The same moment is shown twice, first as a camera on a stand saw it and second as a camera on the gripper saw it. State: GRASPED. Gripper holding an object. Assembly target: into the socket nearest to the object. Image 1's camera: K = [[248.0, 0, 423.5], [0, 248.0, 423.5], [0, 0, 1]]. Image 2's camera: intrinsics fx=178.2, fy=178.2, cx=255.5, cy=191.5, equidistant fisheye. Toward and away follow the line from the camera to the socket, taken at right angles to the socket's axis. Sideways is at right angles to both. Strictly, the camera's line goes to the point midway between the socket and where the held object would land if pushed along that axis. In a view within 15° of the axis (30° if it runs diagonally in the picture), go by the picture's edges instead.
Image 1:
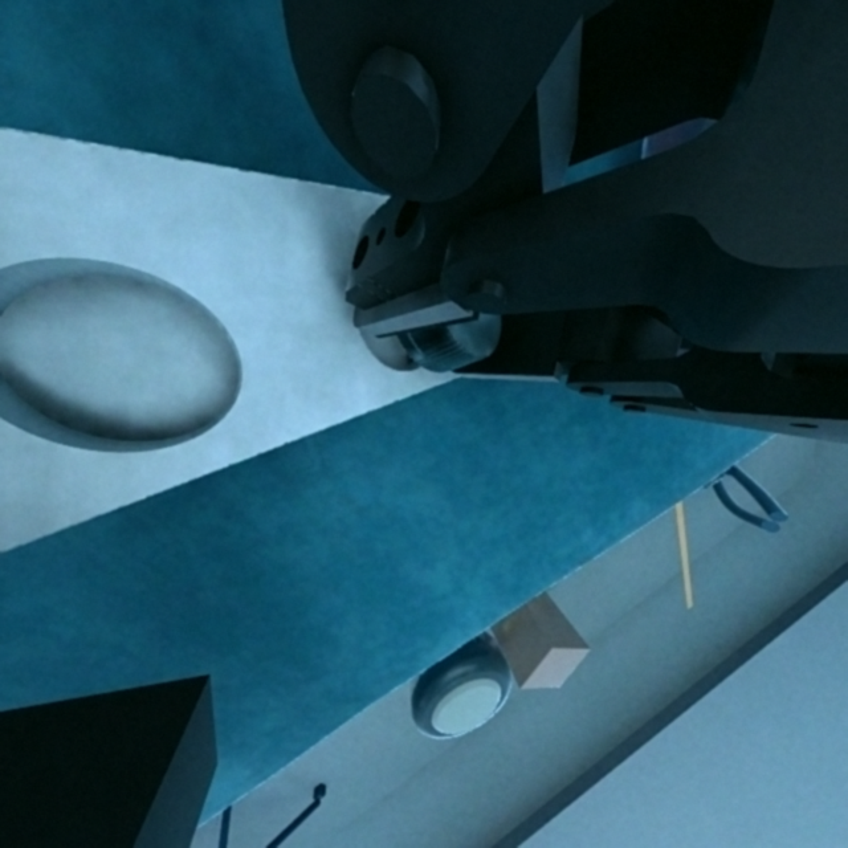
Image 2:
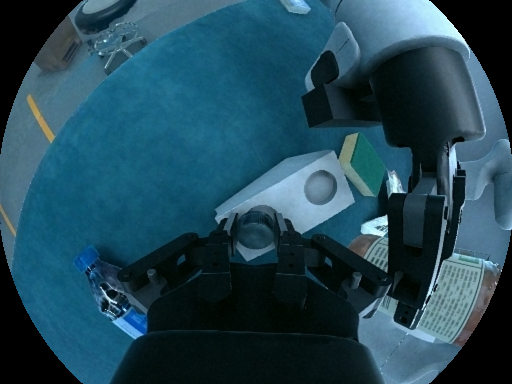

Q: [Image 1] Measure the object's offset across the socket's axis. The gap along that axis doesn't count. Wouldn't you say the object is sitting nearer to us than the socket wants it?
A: No
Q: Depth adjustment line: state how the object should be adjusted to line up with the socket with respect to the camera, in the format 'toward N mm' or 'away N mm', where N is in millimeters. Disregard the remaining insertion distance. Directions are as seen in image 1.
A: toward 4.8 mm
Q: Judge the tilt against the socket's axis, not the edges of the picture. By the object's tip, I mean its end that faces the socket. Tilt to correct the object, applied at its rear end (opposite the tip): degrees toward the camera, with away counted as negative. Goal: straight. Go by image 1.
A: 9°
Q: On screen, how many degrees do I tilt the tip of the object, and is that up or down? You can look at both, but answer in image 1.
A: 11°, up
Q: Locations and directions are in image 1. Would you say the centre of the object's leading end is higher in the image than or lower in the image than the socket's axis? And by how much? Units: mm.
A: 2.9 mm lower
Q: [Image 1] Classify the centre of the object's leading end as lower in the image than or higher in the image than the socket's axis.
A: Lower
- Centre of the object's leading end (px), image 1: (430, 322)
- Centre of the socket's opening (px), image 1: (404, 318)
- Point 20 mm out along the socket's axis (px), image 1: (450, 305)
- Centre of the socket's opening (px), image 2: (262, 221)
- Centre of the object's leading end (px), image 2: (255, 225)
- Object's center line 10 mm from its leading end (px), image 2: (255, 232)
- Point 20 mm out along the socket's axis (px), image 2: (262, 232)
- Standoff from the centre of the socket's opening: 6.3 mm
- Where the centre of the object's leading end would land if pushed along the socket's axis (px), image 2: (255, 222)
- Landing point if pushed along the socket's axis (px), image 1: (417, 325)
